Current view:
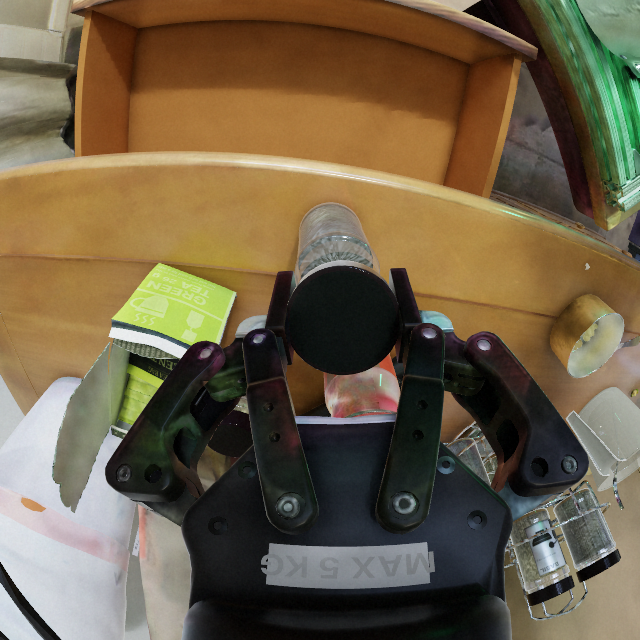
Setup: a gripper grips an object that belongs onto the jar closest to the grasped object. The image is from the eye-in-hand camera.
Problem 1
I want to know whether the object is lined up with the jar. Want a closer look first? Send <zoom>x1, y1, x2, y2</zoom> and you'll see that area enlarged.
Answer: <zoom>180, 200, 410, 430</zoom>
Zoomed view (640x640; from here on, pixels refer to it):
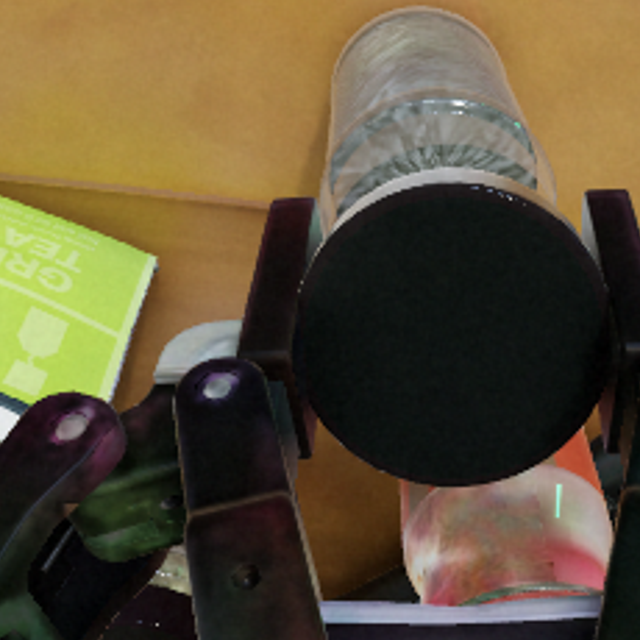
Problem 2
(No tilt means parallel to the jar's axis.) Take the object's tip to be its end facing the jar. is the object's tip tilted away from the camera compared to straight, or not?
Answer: yes
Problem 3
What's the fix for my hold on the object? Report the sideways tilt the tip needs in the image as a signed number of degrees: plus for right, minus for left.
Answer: -2.8°
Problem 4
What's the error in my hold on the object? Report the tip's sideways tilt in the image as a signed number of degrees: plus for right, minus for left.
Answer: 2.8°
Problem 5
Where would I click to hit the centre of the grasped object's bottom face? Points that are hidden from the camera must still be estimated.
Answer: (453, 316)
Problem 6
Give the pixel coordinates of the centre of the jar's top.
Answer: (439, 215)
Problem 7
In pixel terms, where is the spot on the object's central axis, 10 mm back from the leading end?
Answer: (453, 339)
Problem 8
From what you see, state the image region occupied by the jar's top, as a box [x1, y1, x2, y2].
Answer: [319, 102, 558, 315]
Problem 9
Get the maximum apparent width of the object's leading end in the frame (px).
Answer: 297 px
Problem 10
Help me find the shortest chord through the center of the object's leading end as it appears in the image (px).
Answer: 282 px
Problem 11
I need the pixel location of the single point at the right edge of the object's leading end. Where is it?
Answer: (601, 295)
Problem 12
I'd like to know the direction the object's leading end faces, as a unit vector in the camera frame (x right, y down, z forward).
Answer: [0.07, -0.33, 0.94]
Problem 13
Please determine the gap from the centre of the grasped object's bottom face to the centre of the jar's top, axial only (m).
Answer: 0.034 m
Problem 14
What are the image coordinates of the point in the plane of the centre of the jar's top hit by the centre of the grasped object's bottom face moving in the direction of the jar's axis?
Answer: (437, 215)
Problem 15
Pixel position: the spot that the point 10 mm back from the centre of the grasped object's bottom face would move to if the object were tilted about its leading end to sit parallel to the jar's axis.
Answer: (459, 355)
